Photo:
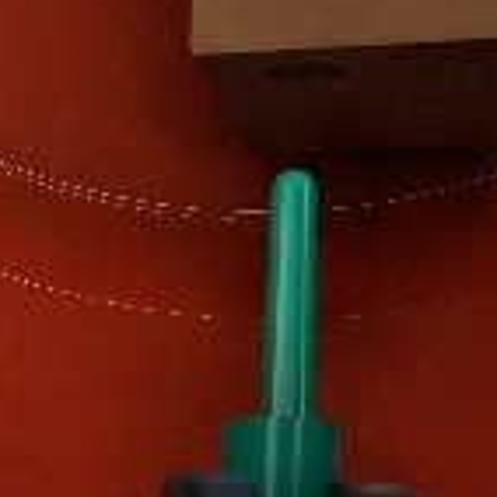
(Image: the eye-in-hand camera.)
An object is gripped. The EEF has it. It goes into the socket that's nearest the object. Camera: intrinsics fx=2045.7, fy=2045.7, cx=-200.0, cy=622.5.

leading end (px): [294, 172]
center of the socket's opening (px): [305, 71]
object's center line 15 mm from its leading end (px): [289, 346]
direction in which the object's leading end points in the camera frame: [0.05, -0.99, 0.11]

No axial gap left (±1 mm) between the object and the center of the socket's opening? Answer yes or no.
no
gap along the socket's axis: 9.2 mm
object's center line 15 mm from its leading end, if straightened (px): [287, 350]
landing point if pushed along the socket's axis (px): [298, 64]
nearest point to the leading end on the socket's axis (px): [300, 178]

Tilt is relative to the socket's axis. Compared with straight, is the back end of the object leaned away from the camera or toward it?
Toward the camera
